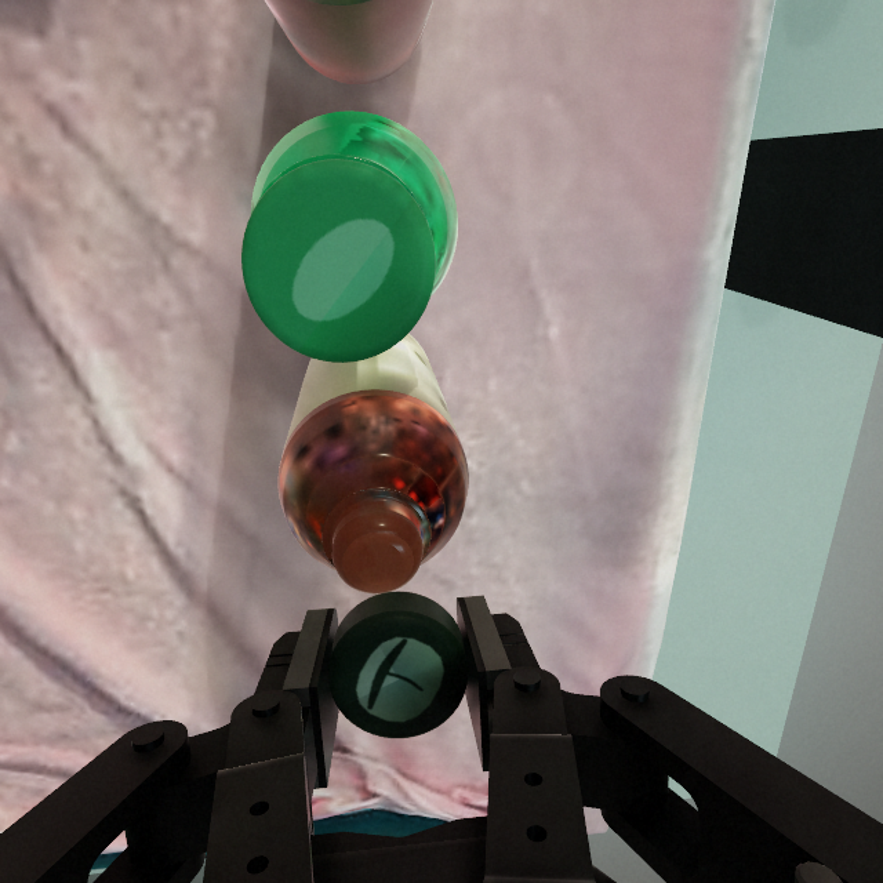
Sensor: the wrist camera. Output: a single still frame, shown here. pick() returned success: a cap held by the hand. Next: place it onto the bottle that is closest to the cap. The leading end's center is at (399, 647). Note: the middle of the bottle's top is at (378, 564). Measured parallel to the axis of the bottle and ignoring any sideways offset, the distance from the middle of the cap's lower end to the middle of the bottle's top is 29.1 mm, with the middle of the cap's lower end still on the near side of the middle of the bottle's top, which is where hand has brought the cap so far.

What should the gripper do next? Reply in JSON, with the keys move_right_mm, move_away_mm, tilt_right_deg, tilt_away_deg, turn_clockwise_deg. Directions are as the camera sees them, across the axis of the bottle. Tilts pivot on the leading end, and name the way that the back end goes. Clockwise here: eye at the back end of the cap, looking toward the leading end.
{"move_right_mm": -4.5, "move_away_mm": -4.4, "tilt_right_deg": 1, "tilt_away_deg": 16, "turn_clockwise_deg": 0}
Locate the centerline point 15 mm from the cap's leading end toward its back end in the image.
(400, 679)
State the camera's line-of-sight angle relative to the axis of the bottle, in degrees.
34°
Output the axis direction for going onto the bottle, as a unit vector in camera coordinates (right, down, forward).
[-0.11, -0.39, 0.91]
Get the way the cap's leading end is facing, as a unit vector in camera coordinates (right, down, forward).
[-0.09, -0.13, 0.99]
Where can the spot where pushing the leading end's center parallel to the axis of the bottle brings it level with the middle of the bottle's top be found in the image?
(394, 576)
